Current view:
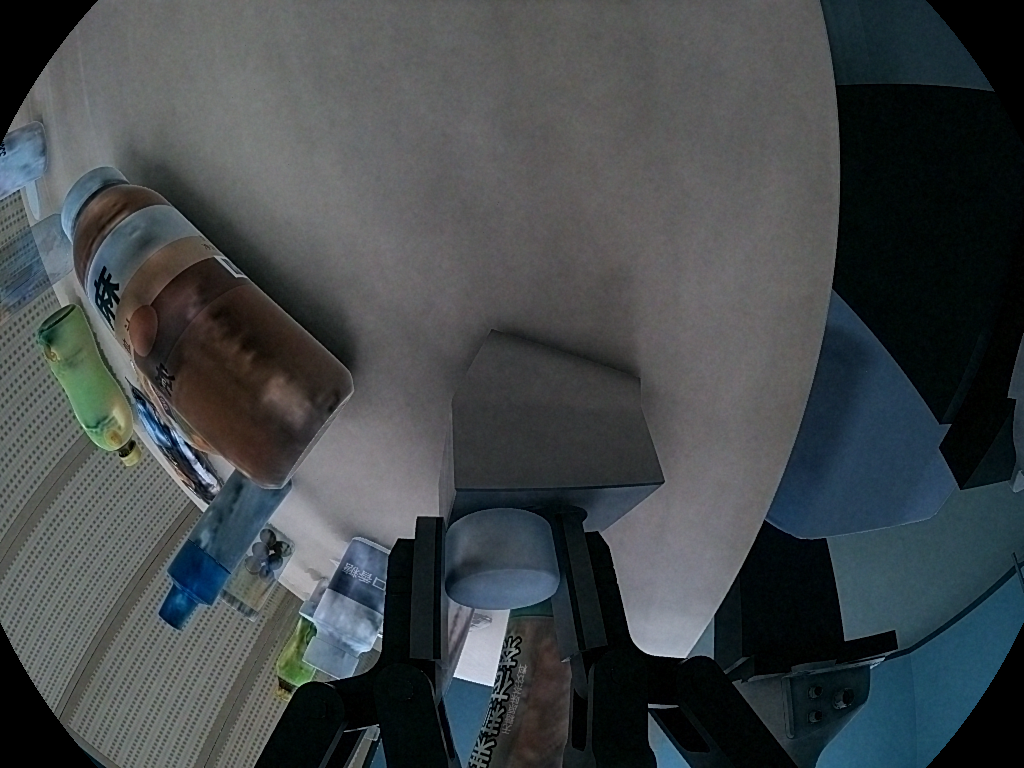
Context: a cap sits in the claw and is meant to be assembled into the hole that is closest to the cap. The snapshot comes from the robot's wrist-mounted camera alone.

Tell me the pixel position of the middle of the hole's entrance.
(532, 524)
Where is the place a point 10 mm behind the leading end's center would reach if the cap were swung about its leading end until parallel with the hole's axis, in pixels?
(502, 571)
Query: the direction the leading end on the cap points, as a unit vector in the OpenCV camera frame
[-0.09, -0.60, 0.80]
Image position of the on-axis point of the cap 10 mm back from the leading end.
(501, 568)
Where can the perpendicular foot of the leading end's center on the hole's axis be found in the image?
(534, 538)
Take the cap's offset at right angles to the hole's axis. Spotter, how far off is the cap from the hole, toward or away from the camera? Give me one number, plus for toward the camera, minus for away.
+7 mm
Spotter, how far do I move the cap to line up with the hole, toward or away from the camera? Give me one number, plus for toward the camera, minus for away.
-7 mm
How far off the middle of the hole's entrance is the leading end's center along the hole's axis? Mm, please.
5 mm
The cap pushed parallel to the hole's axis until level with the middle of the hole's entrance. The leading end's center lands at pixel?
(497, 521)
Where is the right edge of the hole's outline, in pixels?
(587, 516)
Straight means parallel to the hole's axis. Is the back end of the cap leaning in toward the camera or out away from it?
toward
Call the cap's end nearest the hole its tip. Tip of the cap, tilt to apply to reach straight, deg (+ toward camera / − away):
15°
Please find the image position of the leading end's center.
(498, 536)
